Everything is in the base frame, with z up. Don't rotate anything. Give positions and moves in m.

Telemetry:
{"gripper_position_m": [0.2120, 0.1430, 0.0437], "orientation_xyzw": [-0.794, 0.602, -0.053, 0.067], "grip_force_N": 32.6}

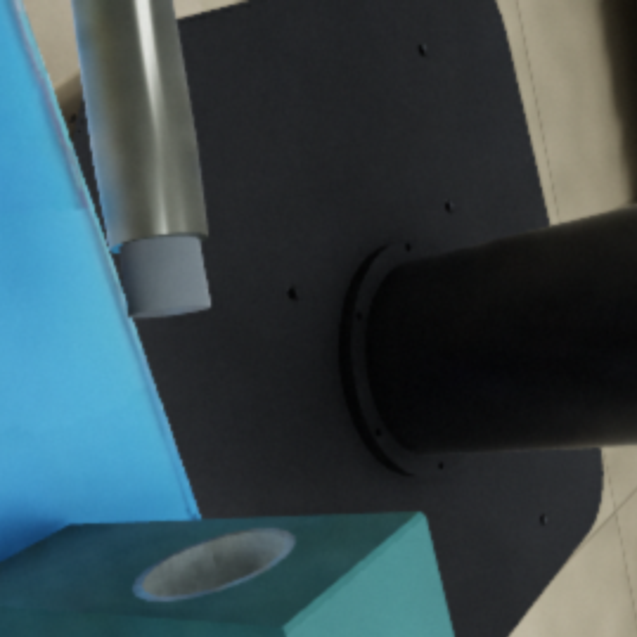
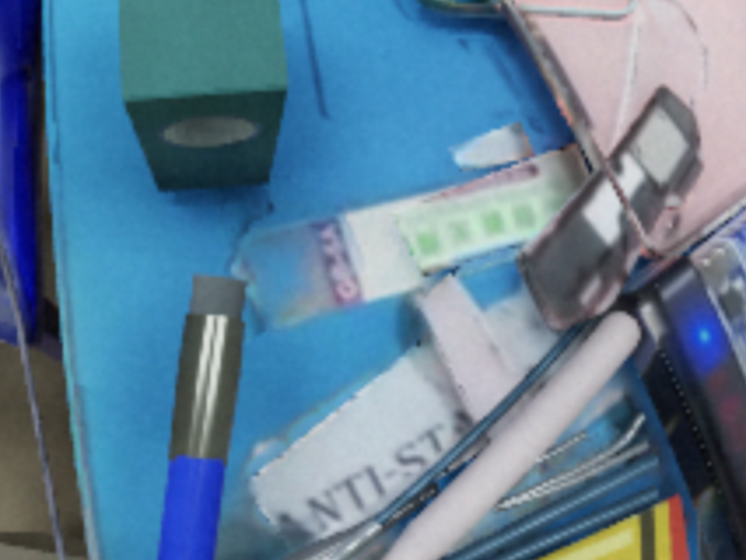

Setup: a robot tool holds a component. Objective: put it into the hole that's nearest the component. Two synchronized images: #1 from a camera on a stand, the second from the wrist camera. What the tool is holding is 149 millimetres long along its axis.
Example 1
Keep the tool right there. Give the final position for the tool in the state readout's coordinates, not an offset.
[0.2120, 0.1430, 0.0437]
